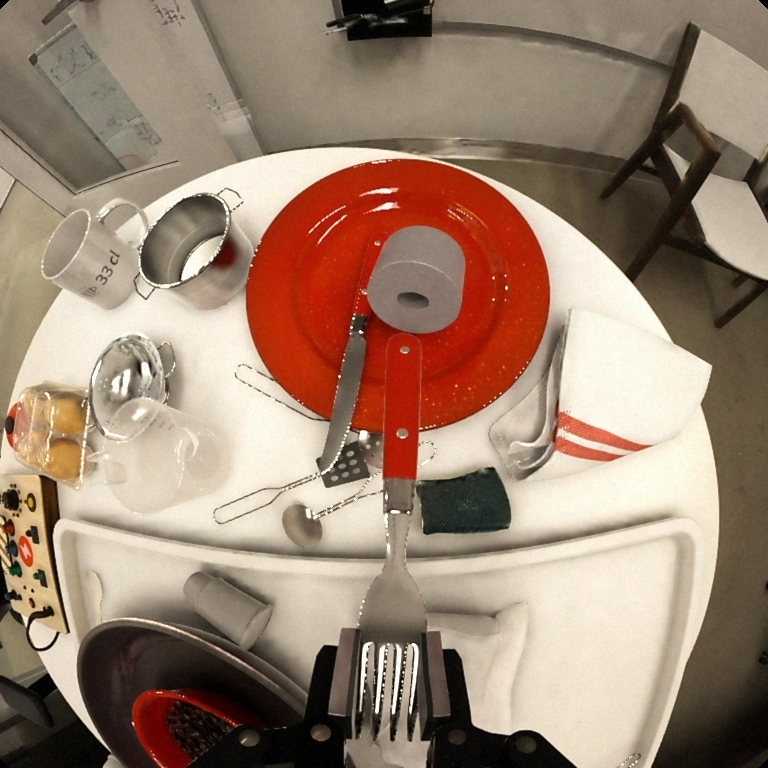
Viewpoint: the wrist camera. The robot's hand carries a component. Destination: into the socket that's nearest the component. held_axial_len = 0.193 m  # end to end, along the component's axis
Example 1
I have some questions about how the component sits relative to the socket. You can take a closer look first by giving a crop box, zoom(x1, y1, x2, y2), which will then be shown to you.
zoom(280, 280, 500, 500)
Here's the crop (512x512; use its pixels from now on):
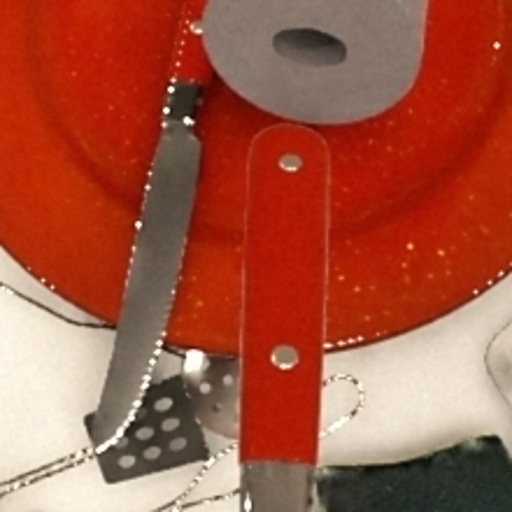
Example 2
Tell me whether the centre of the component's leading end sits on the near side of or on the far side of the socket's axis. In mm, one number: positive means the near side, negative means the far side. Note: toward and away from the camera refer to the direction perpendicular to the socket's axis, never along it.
4.5
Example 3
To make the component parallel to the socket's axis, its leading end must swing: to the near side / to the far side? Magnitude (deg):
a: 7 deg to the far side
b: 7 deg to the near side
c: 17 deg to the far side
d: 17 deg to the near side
b
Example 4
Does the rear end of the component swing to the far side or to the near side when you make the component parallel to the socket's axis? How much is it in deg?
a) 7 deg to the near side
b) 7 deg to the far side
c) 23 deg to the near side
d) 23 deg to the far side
b
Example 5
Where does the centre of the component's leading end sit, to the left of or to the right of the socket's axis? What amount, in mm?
Right, 0.2 mm
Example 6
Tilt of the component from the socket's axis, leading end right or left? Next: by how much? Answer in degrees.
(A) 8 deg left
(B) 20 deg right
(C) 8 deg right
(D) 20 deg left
A
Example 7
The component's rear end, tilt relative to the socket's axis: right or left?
Right
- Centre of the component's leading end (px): (289, 130)
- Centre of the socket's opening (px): (309, 47)
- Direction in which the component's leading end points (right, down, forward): [0.06, -0.76, 0.65]
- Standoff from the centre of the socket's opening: 35.1 mm
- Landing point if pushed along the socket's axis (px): (313, 36)
